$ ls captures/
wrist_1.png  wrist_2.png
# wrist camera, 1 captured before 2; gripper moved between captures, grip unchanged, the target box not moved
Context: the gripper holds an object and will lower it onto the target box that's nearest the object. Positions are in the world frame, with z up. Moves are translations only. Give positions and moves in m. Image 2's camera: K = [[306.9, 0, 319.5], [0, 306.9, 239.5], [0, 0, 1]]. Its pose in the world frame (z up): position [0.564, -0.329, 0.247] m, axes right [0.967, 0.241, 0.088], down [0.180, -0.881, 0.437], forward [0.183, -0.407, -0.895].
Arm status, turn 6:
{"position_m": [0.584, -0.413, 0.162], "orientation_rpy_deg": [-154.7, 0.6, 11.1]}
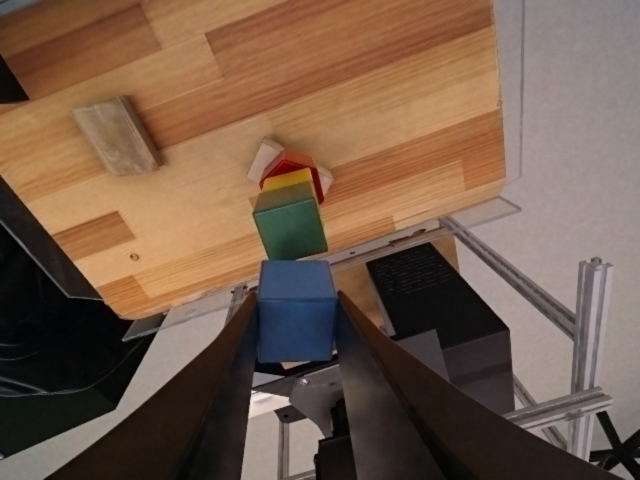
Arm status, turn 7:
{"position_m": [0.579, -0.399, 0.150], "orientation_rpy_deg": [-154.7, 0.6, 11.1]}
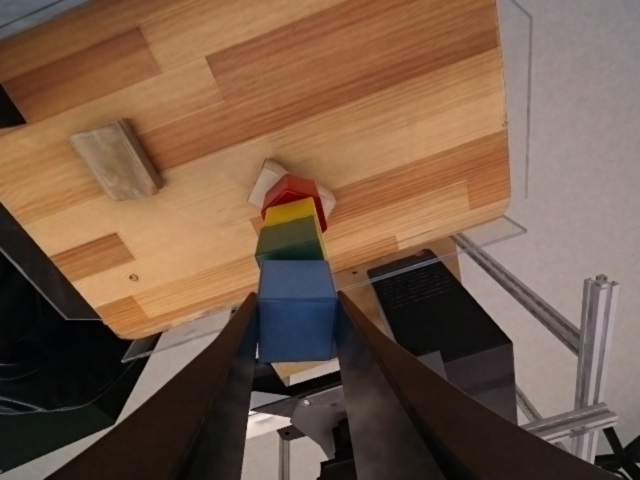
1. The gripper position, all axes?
[0.579, -0.399, 0.150]
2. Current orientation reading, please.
[-154.7, 0.6, 11.1]
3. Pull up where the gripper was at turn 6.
[0.584, -0.413, 0.162]
